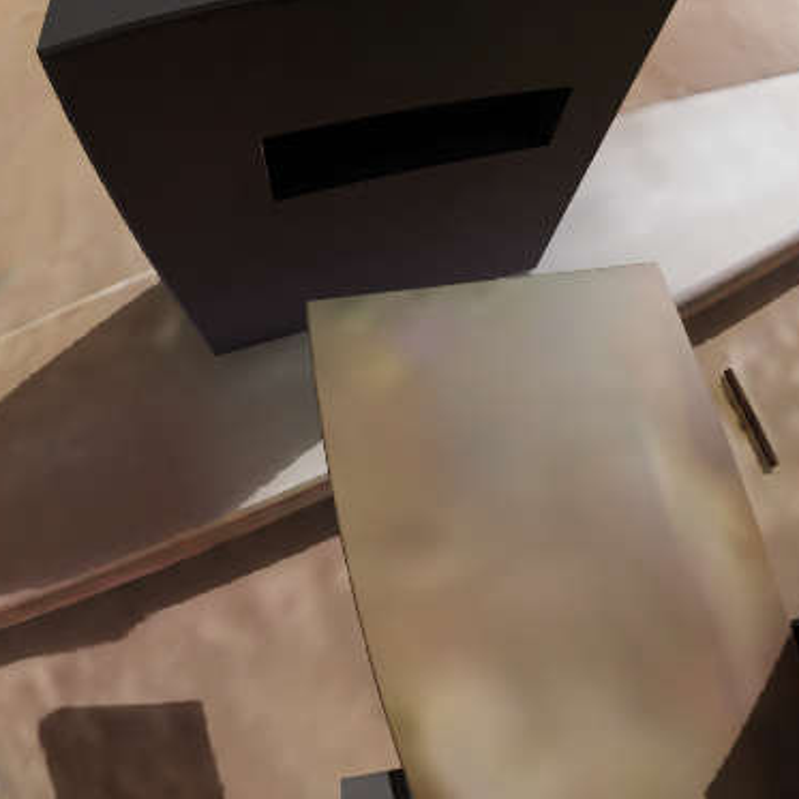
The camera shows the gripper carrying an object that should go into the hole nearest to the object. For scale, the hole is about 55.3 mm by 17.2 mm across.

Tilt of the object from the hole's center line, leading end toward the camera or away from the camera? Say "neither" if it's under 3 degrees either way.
away

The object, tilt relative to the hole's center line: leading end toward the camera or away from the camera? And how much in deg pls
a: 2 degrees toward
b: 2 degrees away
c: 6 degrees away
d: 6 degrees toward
c

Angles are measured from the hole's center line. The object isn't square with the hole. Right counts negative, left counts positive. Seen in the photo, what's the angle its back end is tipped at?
6°

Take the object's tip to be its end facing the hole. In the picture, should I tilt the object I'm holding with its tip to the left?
Yes

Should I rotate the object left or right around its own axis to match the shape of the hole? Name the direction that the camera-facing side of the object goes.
left

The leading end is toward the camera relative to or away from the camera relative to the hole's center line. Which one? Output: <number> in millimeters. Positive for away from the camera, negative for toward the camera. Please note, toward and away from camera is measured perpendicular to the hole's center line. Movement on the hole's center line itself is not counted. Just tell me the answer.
-7

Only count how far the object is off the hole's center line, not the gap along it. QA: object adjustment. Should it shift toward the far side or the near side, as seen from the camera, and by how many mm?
Far side, 7 mm

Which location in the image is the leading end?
[489, 300]

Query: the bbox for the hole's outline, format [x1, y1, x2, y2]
[259, 86, 574, 202]

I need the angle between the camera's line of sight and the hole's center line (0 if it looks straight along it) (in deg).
53 degrees

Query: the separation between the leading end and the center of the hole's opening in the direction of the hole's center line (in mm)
35 mm

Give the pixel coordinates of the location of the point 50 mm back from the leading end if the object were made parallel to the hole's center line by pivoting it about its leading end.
[636, 639]

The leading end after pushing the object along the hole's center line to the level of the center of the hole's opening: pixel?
[415, 117]
